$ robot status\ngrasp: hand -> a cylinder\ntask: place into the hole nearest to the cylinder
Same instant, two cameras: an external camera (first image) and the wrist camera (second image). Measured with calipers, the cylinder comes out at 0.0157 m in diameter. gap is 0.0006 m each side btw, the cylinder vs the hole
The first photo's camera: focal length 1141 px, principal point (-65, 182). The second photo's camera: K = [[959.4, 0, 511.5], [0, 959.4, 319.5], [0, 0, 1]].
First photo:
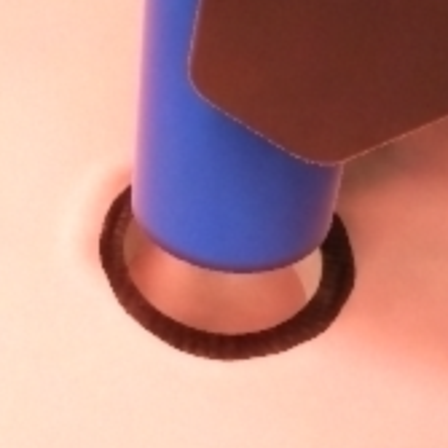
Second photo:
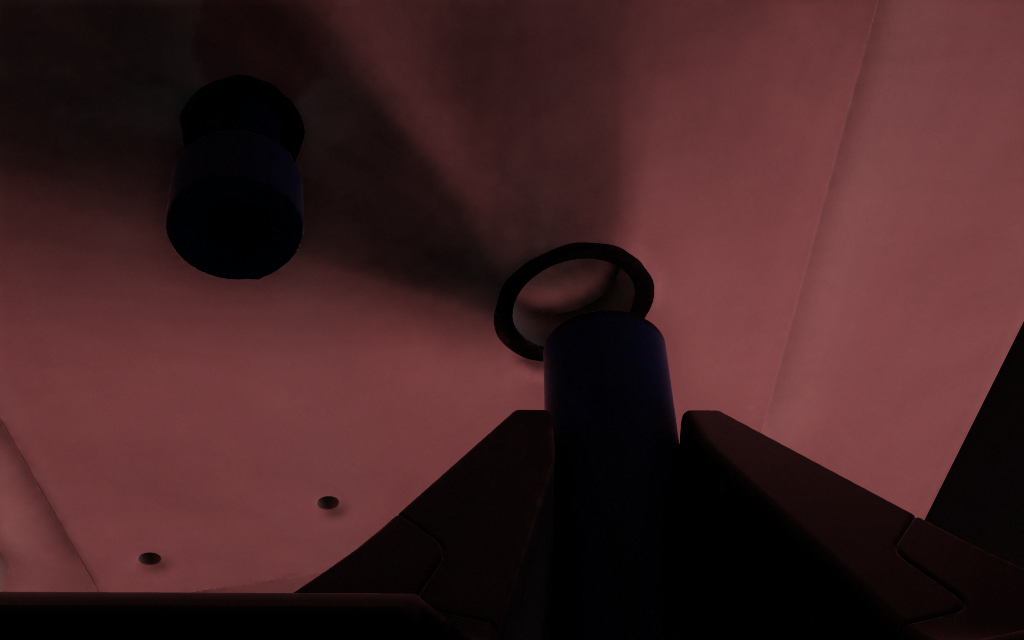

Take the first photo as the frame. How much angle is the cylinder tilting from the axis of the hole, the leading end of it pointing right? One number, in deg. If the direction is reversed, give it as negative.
2
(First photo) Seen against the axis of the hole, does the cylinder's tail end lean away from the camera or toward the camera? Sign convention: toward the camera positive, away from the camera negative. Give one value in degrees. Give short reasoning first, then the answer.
If it were straight, the cylinder would be seen about 37° from end-on
It's seen about 48° from end-on
Its tail end leans 48 - 37 = 11° away from the camera, so its leading end points toward the camera
Final answer: -11
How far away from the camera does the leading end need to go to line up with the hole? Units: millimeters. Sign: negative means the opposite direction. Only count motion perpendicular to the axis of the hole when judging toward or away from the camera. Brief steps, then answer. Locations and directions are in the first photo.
The first photo: leading end at (229, 207), hole at (222, 249)
The second photo: leading end at (604, 349), hole at (574, 307)
Let g be the gap along the axis, d the offset away from the first photo's camera, and s the offset to the right in the first photo
s ≈ 0.0 mm
In the first photo it looks 3.4 mm out along the axis: 0.58 g + 0.82 d = 3.4
In the second photo it looks 6.4 mm out along the axis: 0.7 g - 0.11 d - 0.7 s = 6.4
Solving: g = 8.8 mm, d = -2.1 mm
Final answer: 2.1
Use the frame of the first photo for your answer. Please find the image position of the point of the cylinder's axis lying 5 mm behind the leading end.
(235, 161)
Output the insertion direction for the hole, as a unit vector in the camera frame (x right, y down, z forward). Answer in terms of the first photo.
[0.09, 0.61, 0.78]
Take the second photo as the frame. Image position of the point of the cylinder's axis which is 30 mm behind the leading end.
(620, 557)
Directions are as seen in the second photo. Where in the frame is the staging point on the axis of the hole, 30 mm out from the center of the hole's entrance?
(631, 484)
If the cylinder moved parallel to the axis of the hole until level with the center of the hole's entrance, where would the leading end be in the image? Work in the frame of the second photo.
(588, 304)
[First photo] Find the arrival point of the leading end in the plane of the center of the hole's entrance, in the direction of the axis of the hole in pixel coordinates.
(218, 267)
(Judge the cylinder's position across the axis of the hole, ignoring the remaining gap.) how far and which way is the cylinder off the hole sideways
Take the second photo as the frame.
1.9 mm right
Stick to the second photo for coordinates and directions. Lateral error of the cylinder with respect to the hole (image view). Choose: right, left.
Right
